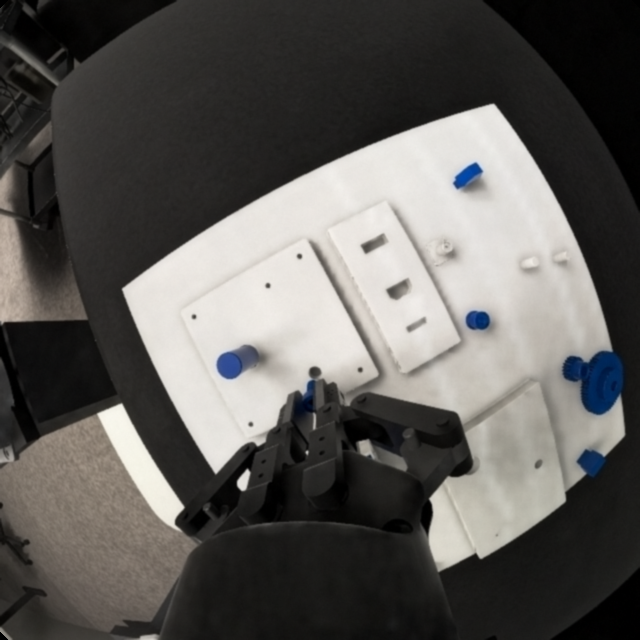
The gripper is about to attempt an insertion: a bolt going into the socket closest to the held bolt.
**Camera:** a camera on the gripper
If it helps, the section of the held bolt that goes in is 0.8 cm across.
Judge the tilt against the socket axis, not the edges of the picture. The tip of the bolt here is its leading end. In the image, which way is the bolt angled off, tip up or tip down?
Tip up

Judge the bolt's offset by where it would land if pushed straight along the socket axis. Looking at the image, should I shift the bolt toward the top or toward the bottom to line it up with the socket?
Shift it toward the top of the image.

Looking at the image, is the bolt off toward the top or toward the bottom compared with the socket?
It's off toward the bottom of the image.

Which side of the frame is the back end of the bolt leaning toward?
Right

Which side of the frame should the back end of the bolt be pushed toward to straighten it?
Left

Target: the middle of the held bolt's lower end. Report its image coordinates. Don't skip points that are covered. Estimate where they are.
(312, 384)

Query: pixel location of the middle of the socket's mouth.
(315, 372)

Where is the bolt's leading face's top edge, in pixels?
(312, 379)

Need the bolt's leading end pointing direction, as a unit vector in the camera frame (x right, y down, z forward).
[-0.02, -0.23, 0.97]

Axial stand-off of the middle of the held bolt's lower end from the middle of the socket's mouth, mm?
Unclear when looking along the axis: roughly 0 to 17 mm. A look from the side would settle it.

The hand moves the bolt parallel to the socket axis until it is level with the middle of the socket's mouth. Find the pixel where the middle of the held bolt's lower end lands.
(313, 383)

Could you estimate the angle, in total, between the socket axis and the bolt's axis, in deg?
13°
